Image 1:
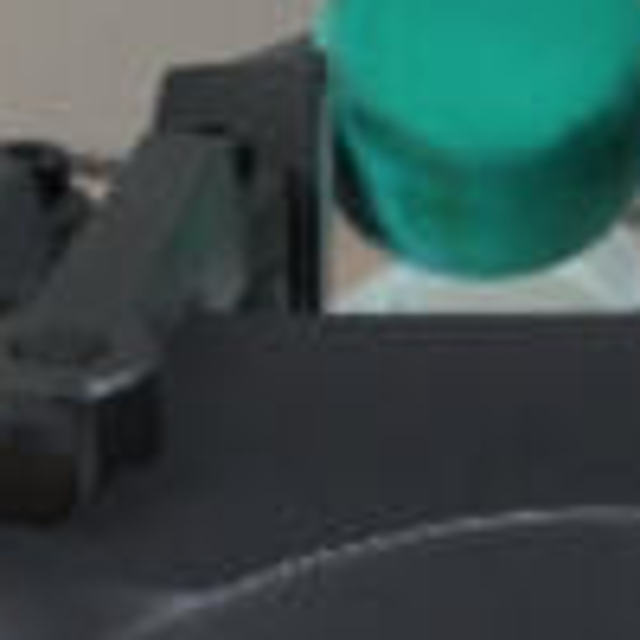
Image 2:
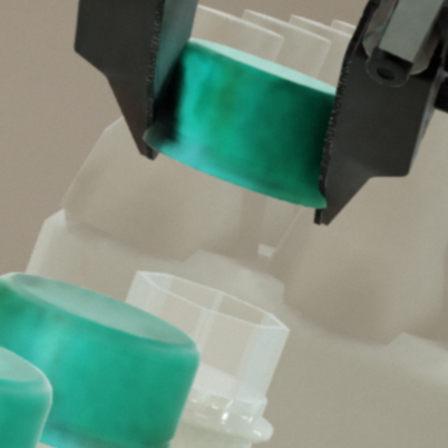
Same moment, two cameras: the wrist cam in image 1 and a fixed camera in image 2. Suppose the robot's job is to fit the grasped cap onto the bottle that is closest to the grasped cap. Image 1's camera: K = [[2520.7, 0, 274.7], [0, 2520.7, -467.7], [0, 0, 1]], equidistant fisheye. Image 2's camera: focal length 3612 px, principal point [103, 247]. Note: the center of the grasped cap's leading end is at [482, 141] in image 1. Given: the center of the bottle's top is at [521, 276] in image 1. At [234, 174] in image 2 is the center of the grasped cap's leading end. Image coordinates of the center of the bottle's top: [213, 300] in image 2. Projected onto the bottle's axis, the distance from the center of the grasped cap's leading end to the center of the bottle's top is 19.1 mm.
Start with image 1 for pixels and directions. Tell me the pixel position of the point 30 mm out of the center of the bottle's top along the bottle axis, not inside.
[535, 106]

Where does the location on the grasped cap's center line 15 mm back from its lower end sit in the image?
[486, 47]

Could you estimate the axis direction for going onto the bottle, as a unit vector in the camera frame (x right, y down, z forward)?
[0.03, 0.73, 0.68]

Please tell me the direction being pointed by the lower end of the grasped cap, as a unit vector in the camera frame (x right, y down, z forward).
[0.04, 0.74, 0.67]

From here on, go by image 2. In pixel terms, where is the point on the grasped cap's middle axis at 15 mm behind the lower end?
[268, 84]

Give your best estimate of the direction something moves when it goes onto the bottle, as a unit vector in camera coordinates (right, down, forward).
[-0.35, 0.93, 0.14]

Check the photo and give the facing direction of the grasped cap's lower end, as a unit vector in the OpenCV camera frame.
[-0.34, 0.93, 0.13]

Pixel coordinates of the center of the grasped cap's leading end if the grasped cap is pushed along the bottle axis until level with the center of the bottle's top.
[191, 287]

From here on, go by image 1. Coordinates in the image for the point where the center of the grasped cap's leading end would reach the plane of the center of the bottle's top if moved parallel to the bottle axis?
[476, 247]

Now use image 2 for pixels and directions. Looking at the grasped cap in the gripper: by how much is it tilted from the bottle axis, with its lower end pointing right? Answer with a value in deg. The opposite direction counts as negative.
0

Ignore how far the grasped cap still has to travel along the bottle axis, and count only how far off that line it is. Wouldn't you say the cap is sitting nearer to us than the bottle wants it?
No

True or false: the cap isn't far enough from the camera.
False
